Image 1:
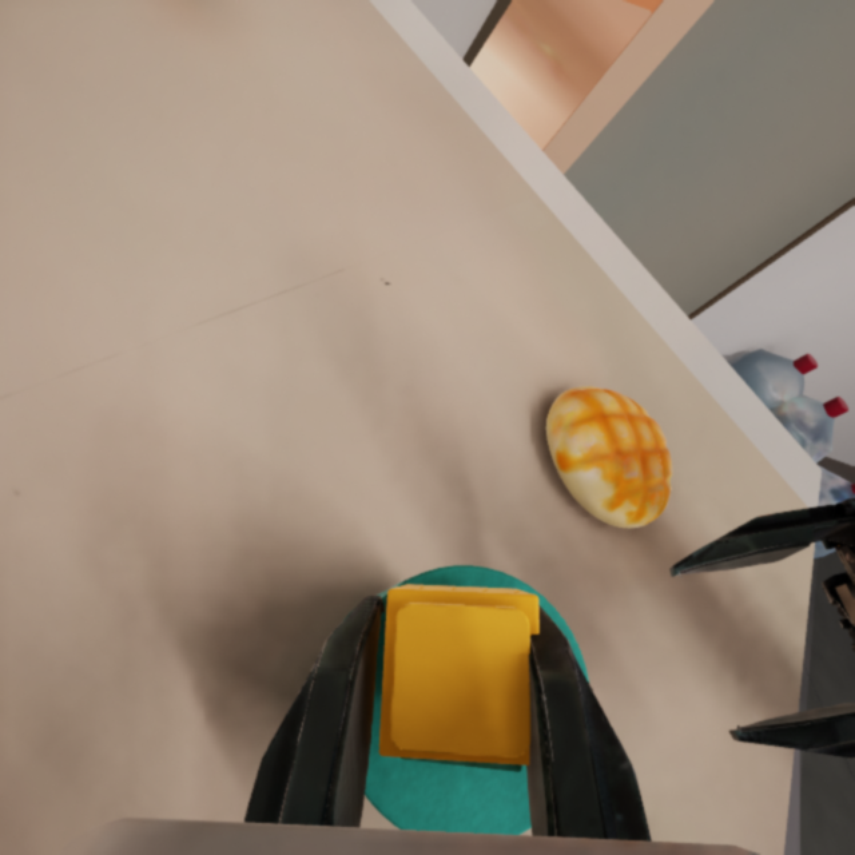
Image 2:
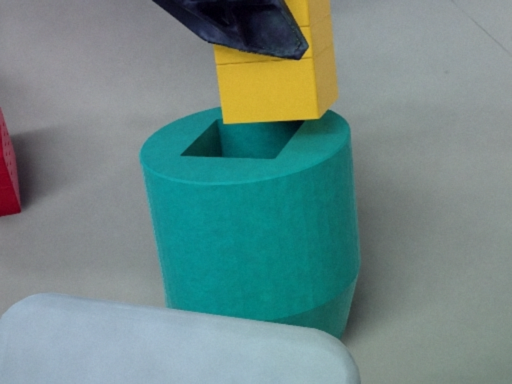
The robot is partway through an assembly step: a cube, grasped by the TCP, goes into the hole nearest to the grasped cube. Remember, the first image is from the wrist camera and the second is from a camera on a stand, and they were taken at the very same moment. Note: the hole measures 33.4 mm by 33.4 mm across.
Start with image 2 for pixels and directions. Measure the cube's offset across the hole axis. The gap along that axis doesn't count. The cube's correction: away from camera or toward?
Away from the camera.
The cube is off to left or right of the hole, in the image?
Right
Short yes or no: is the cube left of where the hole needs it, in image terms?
No
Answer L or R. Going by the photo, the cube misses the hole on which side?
R
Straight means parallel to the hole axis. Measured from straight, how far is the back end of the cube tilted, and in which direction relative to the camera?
8.5°, away from the camera
